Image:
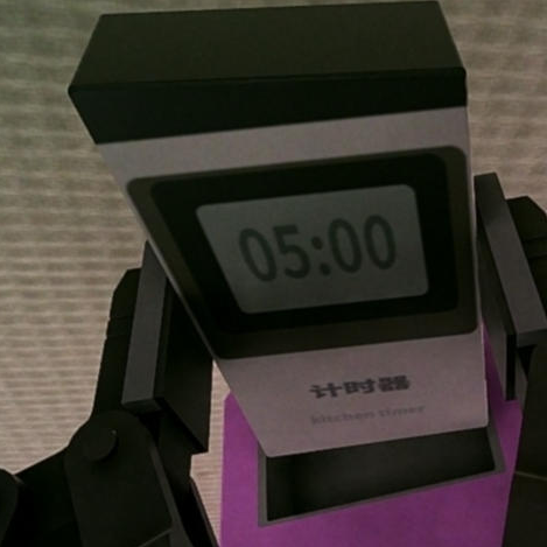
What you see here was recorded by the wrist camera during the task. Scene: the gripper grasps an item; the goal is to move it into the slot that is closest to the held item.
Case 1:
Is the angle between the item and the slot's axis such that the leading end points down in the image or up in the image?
Down
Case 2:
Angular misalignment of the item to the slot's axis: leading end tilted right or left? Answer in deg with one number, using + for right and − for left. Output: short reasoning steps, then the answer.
Leading end at (372, 403)
50 mm back along its center line: (344, 269)
If it were straight, that would be at (296, 296)
The difference has a component of 45.0 px right
At about 4.8 px/mm, that's 45.0 / 4.8 = 9.4 mm
Its rear end leans asin(9.4 / 50) = 11° that way, so its leading end points left
=> -11
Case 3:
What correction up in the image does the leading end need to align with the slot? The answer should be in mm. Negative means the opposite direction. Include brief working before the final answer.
Leading end at (372, 403), slot at (371, 446)
Gap along the axis ≈ 7.8 mm
Pushed straight in, it lands at (381, 416)
Its miss has a component of 28.7 px up in the image
Scale that way ≈ 3.71 px/mm
Offset = 28.7 / 3.71 = 7.7 mm
=> -7.7
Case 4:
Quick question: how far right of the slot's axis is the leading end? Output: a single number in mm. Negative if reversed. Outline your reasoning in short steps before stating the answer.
Leading end at (372, 403), slot at (371, 446)
Gap along the axis ≈ 7.8 mm
Pushed straight in, it lands at (381, 416)
Its miss has a component of 10.5 px right
Scale that way ≈ 3.75 px/mm
Offset = 10.5 / 3.75 = 2.8 mm
=> 2.8
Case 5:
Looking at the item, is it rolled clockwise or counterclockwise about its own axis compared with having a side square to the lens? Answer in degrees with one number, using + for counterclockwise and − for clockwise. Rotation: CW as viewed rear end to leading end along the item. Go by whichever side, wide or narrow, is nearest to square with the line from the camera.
-5
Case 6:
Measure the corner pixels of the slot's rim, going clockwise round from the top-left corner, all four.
(265, 426), (472, 373), (496, 469), (266, 522)
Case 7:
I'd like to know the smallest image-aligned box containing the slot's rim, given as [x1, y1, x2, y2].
[265, 373, 496, 522]
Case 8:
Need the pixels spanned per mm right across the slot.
3.8
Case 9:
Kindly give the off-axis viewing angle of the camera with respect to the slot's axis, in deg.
28
